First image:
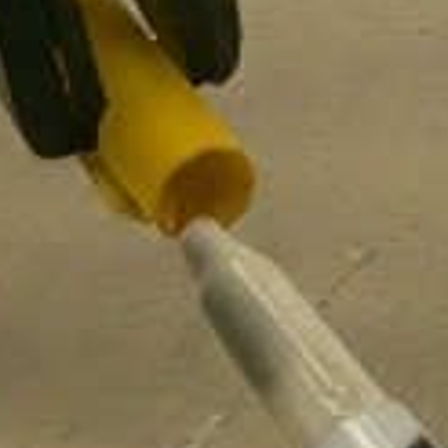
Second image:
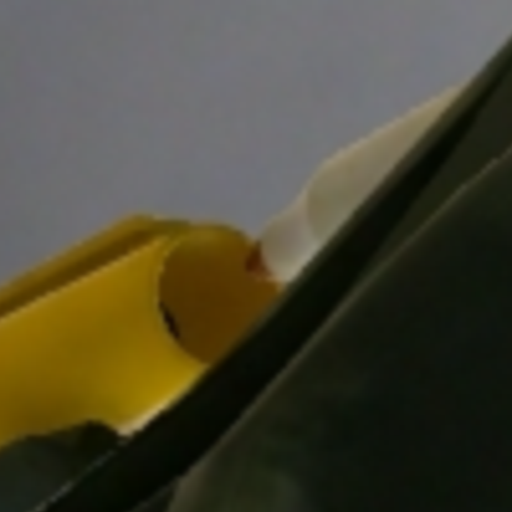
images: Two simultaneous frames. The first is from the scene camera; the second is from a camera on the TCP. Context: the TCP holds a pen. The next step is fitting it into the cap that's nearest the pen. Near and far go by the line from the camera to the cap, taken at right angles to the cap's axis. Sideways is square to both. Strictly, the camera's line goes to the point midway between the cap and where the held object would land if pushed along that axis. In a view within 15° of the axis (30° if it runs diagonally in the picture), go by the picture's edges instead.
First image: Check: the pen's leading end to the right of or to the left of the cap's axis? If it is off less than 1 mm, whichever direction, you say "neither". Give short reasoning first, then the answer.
Leading end at (179, 210), cap at (205, 194)
Gap along the axis ≈ 0.8 mm
Pushed straight in, it lands at (176, 206)
Its miss has a component of 30.2 px to the left
Scale that way ≈ 10.71 px/mm
Offset = 30.2 / 10.71 = 2.8 mm
Answer: left

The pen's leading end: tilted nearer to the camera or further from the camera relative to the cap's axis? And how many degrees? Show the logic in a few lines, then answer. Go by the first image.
If it were straight, the pen would be seen about 42° from end-on
It's seen about 42° from end-on
Its back end leans 42 - 42 = 0°
Answer: 0 degrees

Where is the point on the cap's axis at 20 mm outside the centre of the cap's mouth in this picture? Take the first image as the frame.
(303, 321)

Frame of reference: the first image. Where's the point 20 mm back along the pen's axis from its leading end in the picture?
(275, 340)

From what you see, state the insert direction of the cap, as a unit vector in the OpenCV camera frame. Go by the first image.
[-0.40, -0.47, 0.79]

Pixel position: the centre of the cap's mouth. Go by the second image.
(219, 299)

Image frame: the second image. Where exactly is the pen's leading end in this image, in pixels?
(250, 267)

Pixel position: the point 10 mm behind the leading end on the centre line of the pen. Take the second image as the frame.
(331, 227)

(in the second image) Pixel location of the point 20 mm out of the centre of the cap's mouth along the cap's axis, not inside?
(384, 216)

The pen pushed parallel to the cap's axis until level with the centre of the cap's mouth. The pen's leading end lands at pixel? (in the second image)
(244, 270)
